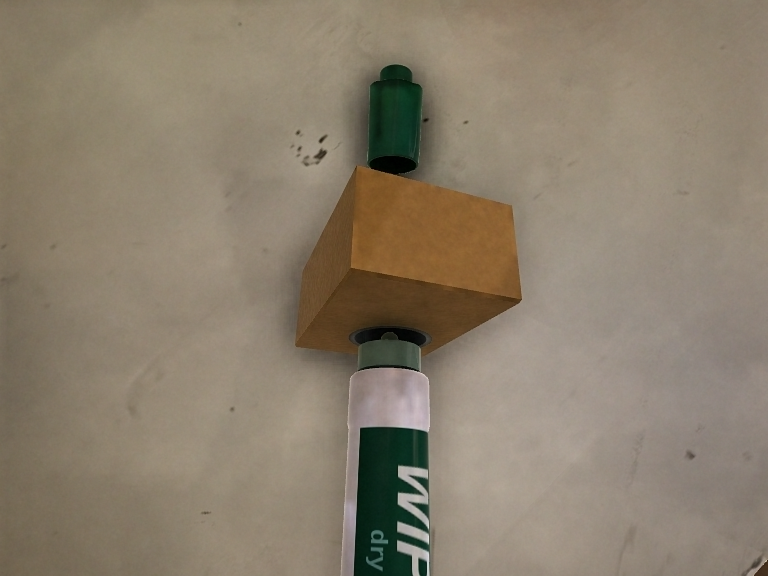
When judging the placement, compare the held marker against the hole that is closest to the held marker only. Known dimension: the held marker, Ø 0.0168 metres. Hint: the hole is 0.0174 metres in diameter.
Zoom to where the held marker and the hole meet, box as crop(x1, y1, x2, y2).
crop(190, 206, 560, 576)
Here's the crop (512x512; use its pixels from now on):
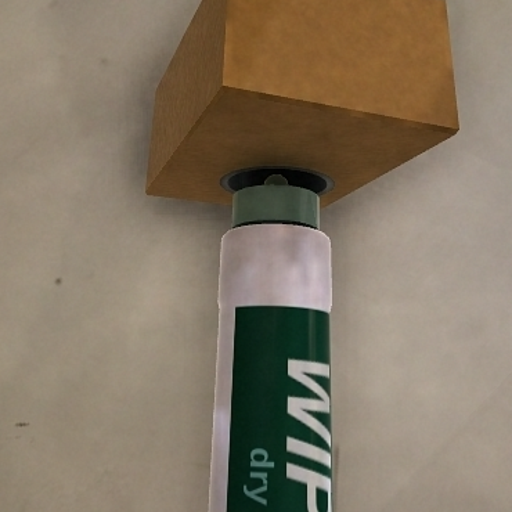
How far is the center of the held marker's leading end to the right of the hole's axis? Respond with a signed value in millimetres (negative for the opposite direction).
0
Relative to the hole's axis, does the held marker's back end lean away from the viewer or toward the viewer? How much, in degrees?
1° toward
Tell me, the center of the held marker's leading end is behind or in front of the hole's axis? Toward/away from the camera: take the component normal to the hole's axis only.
In front
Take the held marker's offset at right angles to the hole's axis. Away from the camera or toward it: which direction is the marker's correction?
Away from the camera.
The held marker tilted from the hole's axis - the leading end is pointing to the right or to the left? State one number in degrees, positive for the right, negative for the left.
0
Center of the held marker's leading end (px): [276, 174]
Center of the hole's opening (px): [277, 184]
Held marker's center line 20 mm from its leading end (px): [273, 303]
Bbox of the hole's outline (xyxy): [227, 168, 327, 198]
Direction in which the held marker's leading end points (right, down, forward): [0.02, -0.91, 0.42]
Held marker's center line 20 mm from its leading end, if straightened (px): [273, 304]
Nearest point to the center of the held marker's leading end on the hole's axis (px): [277, 191]
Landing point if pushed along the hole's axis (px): [276, 167]
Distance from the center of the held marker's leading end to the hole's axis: 9 mm
